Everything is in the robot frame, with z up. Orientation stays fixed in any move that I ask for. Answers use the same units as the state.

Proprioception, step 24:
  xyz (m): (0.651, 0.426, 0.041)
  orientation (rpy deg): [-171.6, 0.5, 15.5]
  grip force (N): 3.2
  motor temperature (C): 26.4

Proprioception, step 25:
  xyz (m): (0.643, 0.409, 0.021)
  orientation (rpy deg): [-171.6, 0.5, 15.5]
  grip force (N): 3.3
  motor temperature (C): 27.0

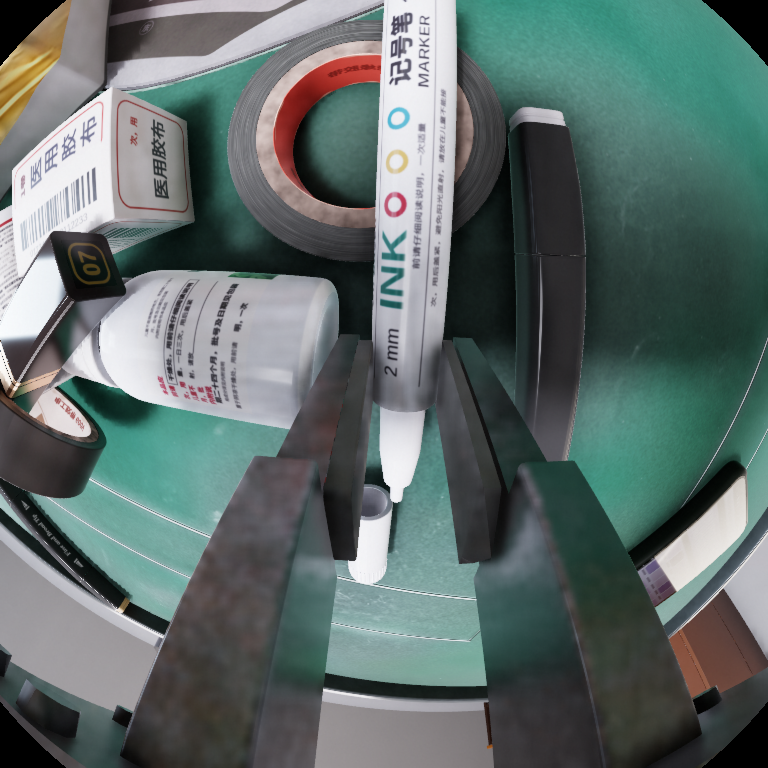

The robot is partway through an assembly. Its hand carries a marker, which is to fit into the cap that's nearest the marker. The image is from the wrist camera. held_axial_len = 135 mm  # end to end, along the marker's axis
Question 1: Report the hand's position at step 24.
(0.651, 0.426, 0.041)
